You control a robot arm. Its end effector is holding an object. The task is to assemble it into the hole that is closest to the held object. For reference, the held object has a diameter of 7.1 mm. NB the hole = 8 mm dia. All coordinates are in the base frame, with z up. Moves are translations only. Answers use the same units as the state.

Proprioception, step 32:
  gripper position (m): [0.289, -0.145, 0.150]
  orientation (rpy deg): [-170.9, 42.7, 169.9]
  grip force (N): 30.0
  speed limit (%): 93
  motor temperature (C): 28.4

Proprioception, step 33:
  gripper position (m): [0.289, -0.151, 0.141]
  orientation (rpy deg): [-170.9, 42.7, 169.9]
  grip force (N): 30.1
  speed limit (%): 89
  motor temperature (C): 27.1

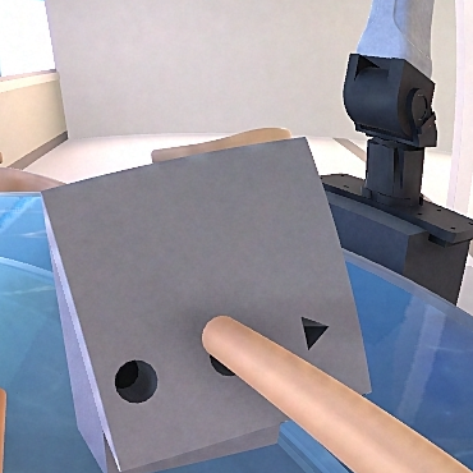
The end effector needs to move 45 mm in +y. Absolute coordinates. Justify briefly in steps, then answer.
Now at [0.289, -0.151, 0.141]
Move by [0.000, 0.045, 0.000]
x: 0.289 + 0.000 = 0.289
y: -0.151 + 0.045 = -0.106
z: 0.141 + 0.000 = 0.141
=> [0.289, -0.106, 0.141]
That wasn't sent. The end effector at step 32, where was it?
[0.289, -0.145, 0.150]
